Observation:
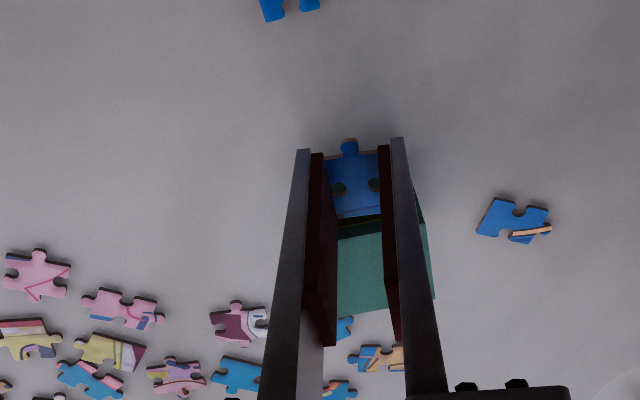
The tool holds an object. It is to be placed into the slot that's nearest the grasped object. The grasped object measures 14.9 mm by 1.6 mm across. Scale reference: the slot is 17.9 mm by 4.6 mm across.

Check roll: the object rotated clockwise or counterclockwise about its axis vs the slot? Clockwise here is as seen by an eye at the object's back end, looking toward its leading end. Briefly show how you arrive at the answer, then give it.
Across its leading end, its midline runs from [335, 217] to [390, 210]
Matched to the slot, that would run from [335, 219] to [390, 208]
So it's rolled about 6° clockwise
So: Clockwise
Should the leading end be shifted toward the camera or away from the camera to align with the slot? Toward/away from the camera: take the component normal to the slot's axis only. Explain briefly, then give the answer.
Leading end at [362, 213], slot at [361, 217]
Gap along the axis ≈ 4.8 mm
Pushed straight in, it lands at [365, 227]
Its miss has a component of 10.9 px toward the camera
Scale that way ≈ 2.34 px/mm
Offset = 10.9 / 2.34 = 4.7 mm
So: Away
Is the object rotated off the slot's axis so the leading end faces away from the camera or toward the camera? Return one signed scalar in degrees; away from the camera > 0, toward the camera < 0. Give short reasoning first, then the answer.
Leading end at [362, 213]
20 mm back along its center line: [351, 155]
If it were straight, that would be at [350, 152]
The difference has a component of 3.2 px toward the camera
At about 2.25 px/mm, that's 3.2 / 2.25 = 1.4 mm
Its back end leans asin(1.4 / 20) = 4° that way, so its leading end points away from the camera
So: 4
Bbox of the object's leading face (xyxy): [335, 208, 391, 219]
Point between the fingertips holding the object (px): [356, 181]
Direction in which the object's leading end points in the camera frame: [0.18, 0.73, 0.66]
